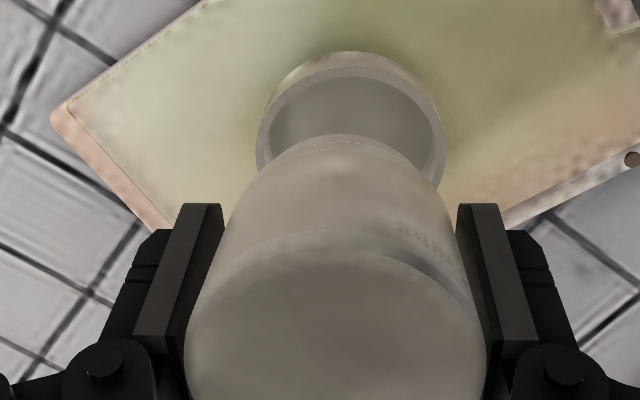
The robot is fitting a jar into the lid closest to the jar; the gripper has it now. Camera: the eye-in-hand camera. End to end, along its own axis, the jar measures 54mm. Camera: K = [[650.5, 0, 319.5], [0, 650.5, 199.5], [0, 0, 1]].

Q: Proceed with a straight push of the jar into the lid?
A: No. Tilt the jar's rear end 5 degrees away from the viewer, pivoting on its leading end. Move the jar 1.9 mm to the right and 7.1 mm toward the viewer. Then slide it straight in.
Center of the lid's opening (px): (350, 159)
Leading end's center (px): (341, 220)
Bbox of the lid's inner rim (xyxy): [264, 76, 437, 231]
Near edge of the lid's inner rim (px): (351, 75)
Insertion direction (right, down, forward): [0.04, -0.50, 0.86]
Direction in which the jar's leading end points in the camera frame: [0.05, -0.42, 0.90]
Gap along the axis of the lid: 17.2 mm
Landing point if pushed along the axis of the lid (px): (342, 184)
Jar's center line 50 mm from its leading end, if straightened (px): (336, 383)
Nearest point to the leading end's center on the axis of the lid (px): (350, 193)
